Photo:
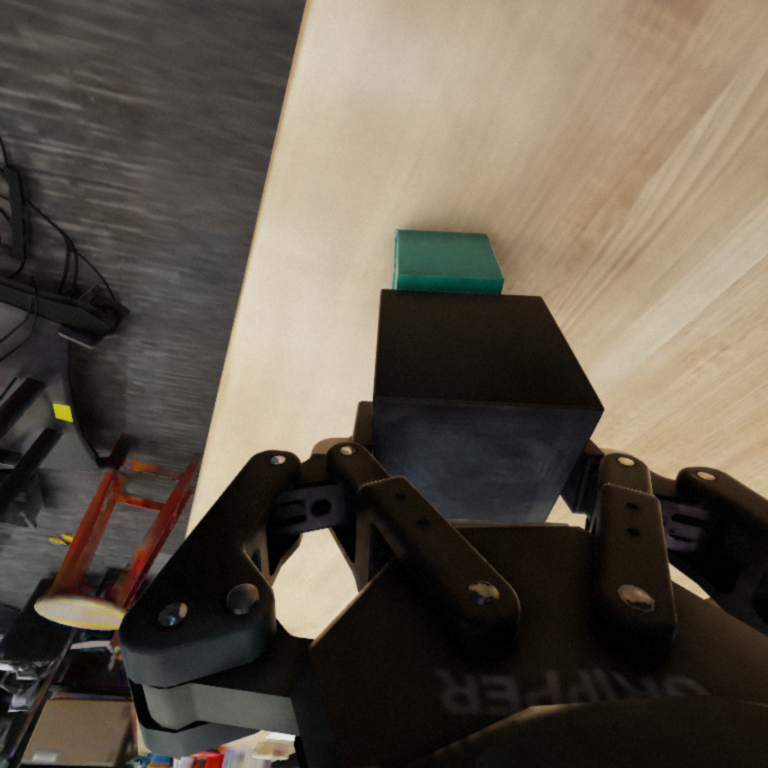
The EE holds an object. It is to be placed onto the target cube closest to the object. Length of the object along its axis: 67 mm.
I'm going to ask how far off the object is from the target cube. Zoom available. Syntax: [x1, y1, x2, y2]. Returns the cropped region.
[310, 220, 610, 520]
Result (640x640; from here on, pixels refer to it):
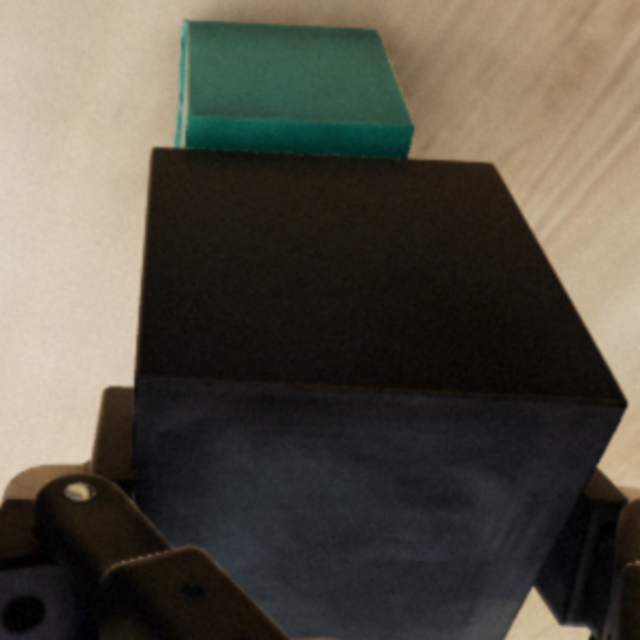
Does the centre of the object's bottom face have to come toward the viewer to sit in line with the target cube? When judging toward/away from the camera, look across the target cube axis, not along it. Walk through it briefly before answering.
Leading end at (297, 292), target cube at (285, 220)
Gap along the axis ≈ 5.8 mm
Pushed straight on, it lands at (295, 275)
Its miss has a component of 56.6 px away from the viewer
Scale that way ≈ 3.76 px/mm
Offset = 56.6 / 3.76 = 15.1 mm
Final answer: yes
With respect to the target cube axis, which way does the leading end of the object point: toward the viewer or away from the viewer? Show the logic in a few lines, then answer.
Leading end at (297, 292)
50 mm back along its center line: (325, 465)
If it were straight, that would be at (323, 475)
The difference has a component of 9.3 px toward the viewer
At about 3.69 px/mm, that's 9.3 / 3.69 = 2.5 mm
Its tail end leans asin(2.5 / 50) = 3° that way, so its leading end points away from the viewer
Final answer: away
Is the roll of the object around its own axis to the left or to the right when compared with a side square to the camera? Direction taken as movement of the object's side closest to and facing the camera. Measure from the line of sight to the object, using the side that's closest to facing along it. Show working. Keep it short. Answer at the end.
Across its leading end, its midline runs from (144, 285) to (450, 299)
Square to the camera, that would run from (148, 317) to (455, 265)
So it's rolled about 15° to the right
Final answer: right
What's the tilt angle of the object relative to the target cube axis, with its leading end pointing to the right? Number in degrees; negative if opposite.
-1
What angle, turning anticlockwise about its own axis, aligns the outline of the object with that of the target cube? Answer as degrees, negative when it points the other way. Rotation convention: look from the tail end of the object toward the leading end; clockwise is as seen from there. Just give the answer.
0
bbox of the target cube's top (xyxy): [173, 114, 418, 308]
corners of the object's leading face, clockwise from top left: (149, 143), (495, 160), (415, 411), (139, 397)
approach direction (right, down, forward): [0.03, -0.68, 0.73]
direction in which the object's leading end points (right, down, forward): [0.03, -0.64, 0.77]
